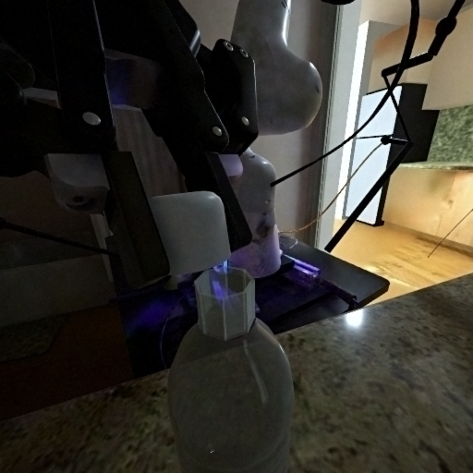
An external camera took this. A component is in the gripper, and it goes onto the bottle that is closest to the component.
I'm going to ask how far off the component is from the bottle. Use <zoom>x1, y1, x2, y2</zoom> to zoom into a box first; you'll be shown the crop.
<zoom>100, 130, 290, 320</zoom>
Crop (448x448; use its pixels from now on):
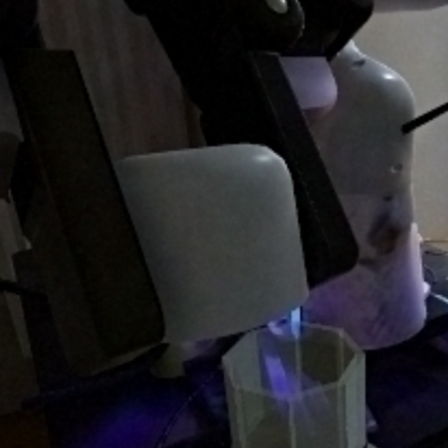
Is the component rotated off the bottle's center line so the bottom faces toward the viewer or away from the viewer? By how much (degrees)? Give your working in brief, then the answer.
If it were straight, the component would be seen about 64° from end-on
It's seen about 74° from end-on
Its back end leans 74 - 64 = 10° away from the viewer, so its bottom points toward the viewer
So: 10 degrees toward
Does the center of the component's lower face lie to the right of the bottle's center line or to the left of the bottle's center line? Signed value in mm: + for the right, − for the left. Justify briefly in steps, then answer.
Bottom at (214, 307), bottle at (293, 355)
Gap along the axis ≈ 10.5 mm
Pushed straight on, it lands at (222, 366)
Its miss has a component of 71.3 px to the left
Scale that way ≈ 6.28 px/mm
Offset = 71.3 / 6.28 = 11.4 mm
So: -11.4
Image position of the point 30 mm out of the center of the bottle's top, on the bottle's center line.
(279, 172)
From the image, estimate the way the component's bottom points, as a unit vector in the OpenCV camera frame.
[0.12, 0.97, 0.20]
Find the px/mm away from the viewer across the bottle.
3.4
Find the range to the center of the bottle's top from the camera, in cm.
8.5 cm
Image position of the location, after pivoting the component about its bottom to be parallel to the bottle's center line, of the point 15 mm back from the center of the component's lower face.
(202, 211)
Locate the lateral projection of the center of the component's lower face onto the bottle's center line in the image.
(289, 297)
